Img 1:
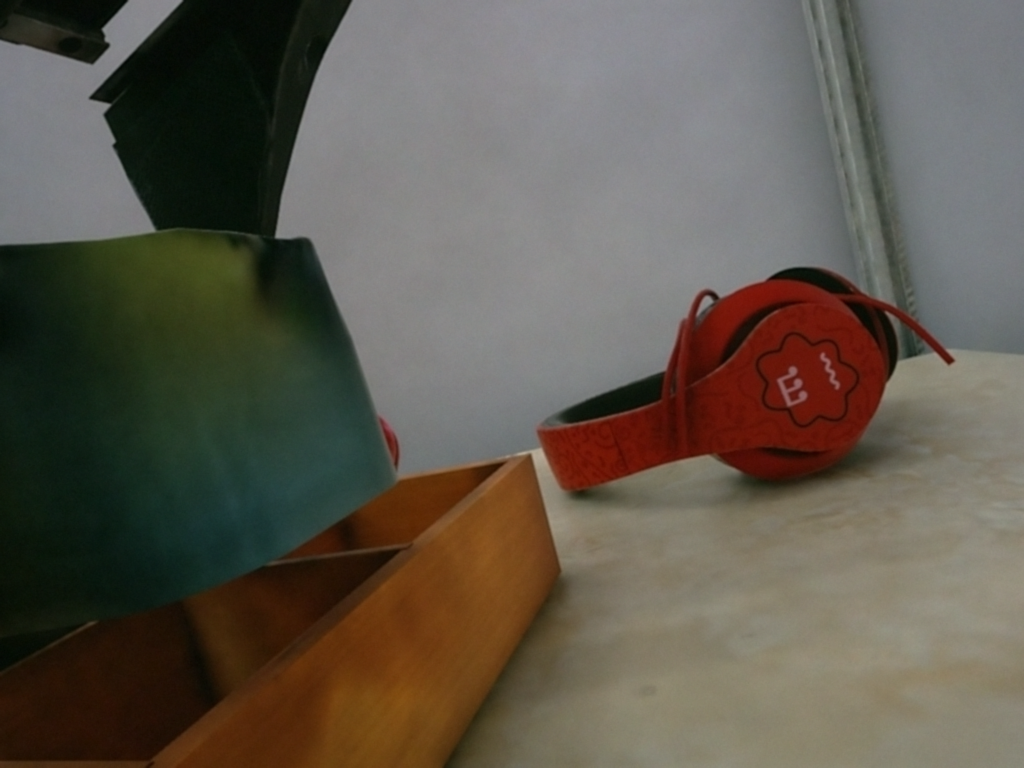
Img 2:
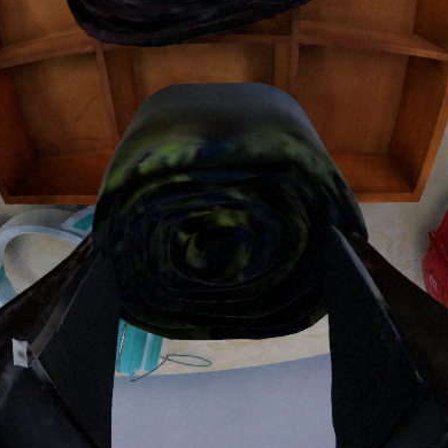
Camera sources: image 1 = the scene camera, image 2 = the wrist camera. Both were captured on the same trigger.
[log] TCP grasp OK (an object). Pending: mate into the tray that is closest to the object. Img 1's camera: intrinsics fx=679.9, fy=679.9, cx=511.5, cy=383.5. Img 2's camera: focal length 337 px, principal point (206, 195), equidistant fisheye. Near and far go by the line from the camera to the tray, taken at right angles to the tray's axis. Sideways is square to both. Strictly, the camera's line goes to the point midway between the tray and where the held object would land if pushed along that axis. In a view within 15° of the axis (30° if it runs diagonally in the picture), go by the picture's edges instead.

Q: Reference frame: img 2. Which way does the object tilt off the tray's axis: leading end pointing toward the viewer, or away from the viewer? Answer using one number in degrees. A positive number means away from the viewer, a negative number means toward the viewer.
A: 3

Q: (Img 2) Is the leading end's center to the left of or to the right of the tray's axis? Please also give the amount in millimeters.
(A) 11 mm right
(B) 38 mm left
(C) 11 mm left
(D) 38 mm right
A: A

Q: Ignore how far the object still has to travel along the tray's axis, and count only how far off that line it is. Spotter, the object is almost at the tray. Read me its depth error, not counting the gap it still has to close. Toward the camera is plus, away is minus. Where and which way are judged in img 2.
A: -11 mm

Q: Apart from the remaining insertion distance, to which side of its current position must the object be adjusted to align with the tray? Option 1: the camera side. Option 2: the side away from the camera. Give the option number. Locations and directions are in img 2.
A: 1
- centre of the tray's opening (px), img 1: (164, 640)
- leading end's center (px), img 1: (215, 546)
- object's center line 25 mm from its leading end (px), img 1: (181, 445)
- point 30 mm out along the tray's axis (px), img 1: (125, 516)
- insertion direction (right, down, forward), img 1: [0.25, 0.96, 0.09]
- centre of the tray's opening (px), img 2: (200, 127)
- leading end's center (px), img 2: (223, 167)
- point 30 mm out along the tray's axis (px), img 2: (196, 162)
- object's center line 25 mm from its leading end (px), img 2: (223, 201)
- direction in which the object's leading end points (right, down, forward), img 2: [0.03, -0.58, 0.81]
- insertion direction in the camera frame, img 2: [0.04, -0.63, 0.78]
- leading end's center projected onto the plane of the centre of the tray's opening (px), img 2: (223, 148)
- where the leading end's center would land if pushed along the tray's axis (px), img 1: (236, 614)

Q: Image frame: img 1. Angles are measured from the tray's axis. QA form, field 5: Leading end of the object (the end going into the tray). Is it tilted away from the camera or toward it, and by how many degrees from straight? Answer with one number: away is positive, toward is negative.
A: -3°

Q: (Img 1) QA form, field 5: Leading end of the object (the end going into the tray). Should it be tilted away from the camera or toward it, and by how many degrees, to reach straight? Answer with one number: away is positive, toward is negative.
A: 3°
